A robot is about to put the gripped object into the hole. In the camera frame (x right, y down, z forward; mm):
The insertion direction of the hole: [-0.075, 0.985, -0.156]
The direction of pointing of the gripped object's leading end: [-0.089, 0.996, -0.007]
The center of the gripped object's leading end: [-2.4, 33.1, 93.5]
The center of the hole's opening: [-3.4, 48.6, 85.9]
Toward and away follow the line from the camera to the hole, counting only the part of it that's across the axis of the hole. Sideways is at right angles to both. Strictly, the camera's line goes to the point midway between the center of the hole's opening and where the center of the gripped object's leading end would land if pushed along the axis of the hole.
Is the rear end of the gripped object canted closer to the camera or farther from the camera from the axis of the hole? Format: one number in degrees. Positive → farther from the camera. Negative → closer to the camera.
-9

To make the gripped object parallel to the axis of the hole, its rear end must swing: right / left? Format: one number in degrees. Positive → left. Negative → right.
1

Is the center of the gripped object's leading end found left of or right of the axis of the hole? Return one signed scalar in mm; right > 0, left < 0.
0

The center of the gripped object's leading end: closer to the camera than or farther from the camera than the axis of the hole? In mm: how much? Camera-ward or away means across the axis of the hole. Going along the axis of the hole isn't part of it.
5 mm farther
